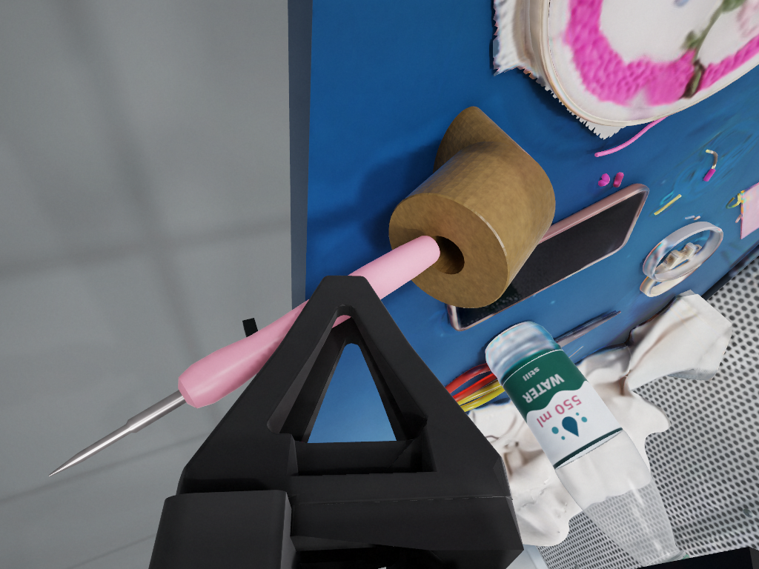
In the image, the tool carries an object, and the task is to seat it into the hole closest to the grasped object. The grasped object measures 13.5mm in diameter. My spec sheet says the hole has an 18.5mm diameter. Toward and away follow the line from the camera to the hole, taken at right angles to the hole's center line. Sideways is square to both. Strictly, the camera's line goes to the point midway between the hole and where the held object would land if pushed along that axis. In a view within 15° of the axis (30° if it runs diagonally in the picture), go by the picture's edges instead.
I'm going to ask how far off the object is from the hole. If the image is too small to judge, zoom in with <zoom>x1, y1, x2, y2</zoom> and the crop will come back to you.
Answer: <zoom>350, 190, 490, 330</zoom>
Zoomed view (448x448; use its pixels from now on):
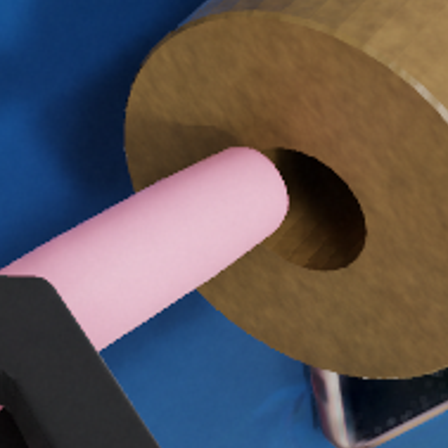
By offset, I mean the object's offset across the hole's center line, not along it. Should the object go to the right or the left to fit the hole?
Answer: It should go to the right.
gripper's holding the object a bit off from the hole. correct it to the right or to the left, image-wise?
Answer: to the right
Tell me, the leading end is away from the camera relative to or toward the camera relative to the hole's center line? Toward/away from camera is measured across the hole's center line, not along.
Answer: toward
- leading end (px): [257, 186]
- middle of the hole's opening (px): [299, 211]
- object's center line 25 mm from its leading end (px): [104, 277]
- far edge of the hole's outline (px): [266, 245]
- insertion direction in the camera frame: [0.59, -0.59, 0.55]
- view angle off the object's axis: 54°
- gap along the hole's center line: 3.2 mm
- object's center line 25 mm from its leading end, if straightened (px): [142, 306]
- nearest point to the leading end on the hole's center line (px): [286, 225]
